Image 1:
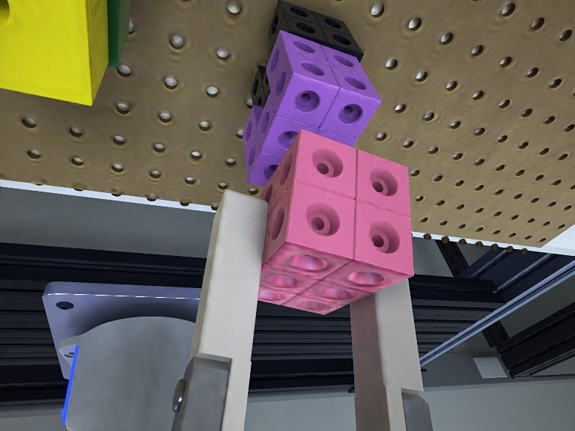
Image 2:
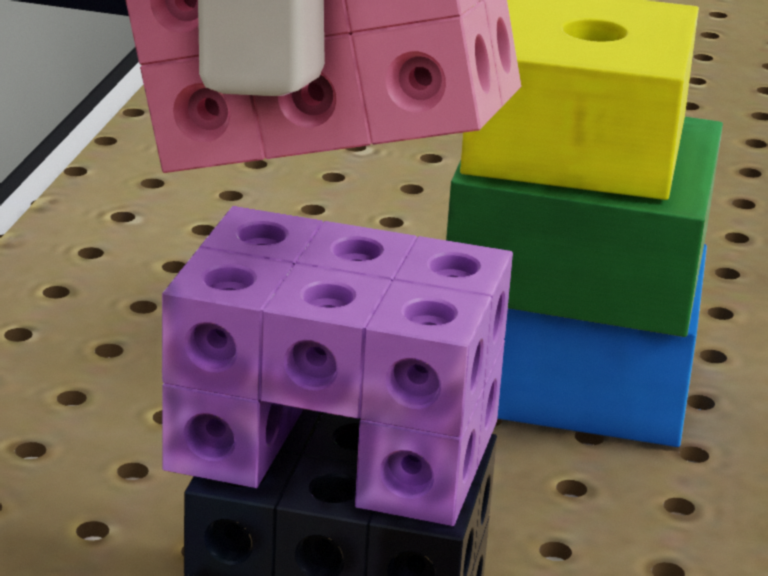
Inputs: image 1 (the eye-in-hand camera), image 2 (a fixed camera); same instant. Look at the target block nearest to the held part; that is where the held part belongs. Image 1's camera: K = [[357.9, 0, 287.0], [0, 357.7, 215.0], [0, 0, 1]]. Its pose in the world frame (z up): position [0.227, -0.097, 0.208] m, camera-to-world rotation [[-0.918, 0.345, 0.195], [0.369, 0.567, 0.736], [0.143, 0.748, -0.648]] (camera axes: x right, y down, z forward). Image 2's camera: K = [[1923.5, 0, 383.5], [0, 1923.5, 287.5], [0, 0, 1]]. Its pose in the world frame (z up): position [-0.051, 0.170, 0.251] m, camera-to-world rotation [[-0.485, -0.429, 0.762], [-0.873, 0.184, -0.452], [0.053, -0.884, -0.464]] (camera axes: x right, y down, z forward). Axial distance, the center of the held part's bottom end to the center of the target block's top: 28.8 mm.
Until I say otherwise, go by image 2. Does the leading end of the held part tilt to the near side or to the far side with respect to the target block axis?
Near side
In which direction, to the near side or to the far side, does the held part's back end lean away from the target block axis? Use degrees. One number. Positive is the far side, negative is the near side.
+13.6
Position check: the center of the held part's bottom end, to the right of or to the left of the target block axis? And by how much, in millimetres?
0.5 mm left
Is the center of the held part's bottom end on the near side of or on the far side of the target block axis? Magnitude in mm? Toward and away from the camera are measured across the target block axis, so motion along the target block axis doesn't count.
1.7 mm to the far side
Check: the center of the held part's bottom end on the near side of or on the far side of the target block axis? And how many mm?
1.7 mm to the far side
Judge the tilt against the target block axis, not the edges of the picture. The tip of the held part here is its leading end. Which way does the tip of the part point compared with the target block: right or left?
Right
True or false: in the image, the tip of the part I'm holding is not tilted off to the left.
True
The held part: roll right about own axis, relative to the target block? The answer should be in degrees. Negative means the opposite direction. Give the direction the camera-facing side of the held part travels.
+1.3
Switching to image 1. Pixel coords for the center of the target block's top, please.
[309, 145]
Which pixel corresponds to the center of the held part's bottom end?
[318, 191]
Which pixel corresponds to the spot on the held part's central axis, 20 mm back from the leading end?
[314, 235]
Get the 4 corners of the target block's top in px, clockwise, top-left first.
[292, 71], [383, 100], [321, 197], [246, 184]
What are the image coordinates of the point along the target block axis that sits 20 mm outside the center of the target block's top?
[318, 175]
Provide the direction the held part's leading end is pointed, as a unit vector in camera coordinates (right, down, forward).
[0.12, -0.87, 0.49]
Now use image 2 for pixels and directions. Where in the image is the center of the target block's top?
[342, 270]
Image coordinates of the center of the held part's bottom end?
[347, 129]
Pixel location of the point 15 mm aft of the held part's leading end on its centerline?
[332, 50]
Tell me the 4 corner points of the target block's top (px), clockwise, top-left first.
[230, 203], [515, 250], [470, 346], [159, 292]
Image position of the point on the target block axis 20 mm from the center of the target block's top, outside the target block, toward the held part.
[347, 176]
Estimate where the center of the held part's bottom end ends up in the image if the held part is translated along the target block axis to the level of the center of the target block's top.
[340, 266]
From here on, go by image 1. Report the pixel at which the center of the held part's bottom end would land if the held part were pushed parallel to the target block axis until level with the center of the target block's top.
[306, 146]
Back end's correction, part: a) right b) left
a
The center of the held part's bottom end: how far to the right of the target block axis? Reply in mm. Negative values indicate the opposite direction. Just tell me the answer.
-1.7
